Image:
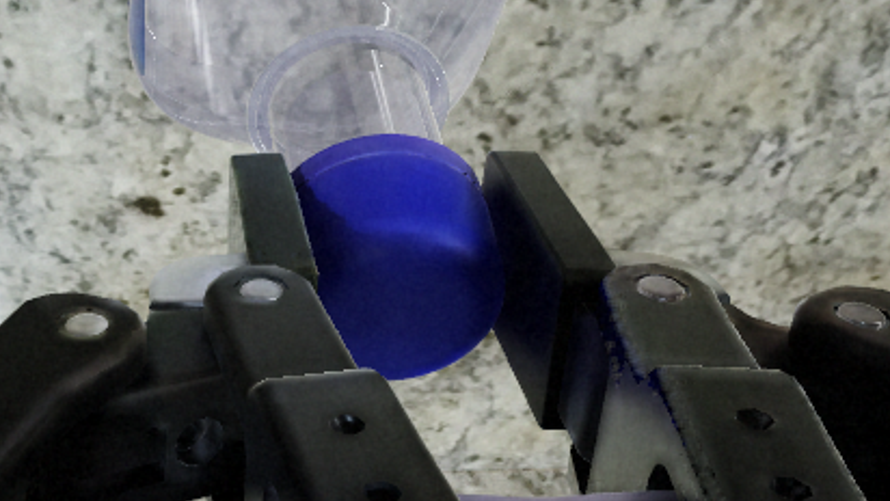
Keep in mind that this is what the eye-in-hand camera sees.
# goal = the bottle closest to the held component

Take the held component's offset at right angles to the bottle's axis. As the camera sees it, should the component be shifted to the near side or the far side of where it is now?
the far side
